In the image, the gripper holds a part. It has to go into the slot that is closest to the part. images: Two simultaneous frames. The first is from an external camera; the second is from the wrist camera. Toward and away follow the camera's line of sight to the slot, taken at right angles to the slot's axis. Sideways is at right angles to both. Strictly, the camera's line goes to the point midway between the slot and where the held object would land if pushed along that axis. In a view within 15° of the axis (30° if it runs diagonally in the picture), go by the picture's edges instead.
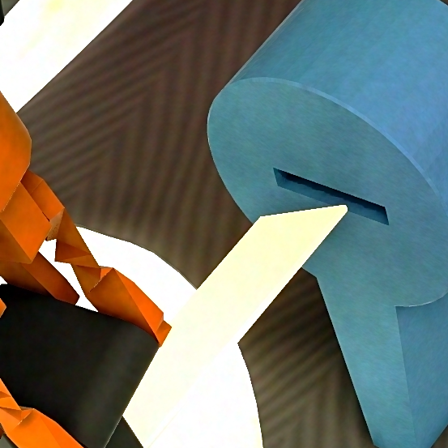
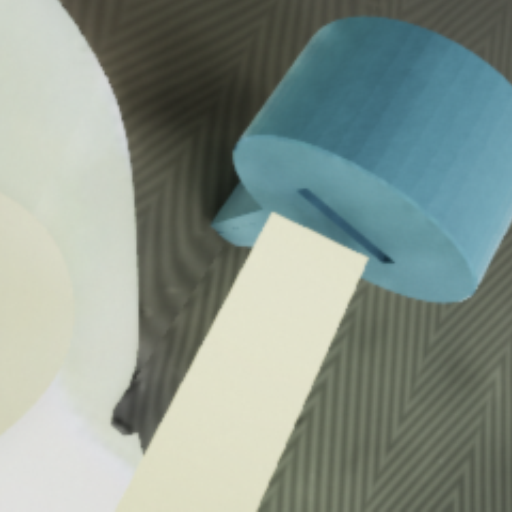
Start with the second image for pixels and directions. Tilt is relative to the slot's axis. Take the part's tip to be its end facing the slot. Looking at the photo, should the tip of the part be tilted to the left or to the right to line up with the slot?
To the right.
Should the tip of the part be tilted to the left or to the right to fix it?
The tip should be tilted to the right.
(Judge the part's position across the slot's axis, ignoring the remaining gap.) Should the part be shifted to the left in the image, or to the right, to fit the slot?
It should be shifted to the right.
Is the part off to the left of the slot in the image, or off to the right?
It's off to the left.
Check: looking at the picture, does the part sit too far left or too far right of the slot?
Too far left
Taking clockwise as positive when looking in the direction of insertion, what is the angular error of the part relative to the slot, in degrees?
-25.7°
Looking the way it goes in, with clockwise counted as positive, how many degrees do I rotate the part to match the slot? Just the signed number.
+25.7
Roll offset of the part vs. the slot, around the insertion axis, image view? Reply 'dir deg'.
ccw 25.7
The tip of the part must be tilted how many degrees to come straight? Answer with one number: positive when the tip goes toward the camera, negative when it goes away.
+3.9°
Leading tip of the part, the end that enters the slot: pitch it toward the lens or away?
Toward the lens
